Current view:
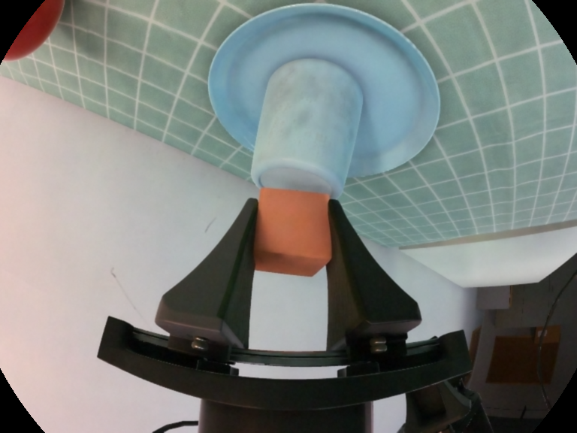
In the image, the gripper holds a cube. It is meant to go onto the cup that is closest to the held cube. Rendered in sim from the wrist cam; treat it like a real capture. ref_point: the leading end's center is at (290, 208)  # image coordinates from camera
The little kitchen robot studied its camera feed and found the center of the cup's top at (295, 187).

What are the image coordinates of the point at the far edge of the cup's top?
(292, 203)
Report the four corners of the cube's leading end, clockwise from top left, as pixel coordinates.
(260, 186), (330, 194), (314, 224), (258, 219)
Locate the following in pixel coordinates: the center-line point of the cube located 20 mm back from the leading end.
(289, 241)
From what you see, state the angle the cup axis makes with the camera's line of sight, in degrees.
64
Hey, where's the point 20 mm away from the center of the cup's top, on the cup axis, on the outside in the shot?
(289, 218)
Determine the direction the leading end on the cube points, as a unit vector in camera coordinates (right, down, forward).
[0.04, -0.88, 0.47]
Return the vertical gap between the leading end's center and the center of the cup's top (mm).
15.2
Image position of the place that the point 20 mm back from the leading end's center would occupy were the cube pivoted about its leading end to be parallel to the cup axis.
(283, 242)
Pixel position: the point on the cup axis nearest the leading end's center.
(290, 210)
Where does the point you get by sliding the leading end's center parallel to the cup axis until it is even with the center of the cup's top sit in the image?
(295, 184)
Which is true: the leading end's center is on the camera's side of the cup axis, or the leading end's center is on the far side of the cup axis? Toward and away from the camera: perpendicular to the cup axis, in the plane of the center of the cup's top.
camera's side
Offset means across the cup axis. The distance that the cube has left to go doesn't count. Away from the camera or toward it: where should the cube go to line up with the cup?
Away from it
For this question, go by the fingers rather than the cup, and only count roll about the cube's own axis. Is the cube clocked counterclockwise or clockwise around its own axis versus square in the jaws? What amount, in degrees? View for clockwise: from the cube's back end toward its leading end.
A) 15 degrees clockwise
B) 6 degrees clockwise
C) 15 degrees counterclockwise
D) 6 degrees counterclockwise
B
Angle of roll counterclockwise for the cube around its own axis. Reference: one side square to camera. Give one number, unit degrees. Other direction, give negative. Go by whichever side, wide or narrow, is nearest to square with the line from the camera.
-7
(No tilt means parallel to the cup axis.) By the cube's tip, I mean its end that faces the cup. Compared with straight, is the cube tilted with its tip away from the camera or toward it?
It's tilted with its tip away from the camera.
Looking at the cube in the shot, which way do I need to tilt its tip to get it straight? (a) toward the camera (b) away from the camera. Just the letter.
a
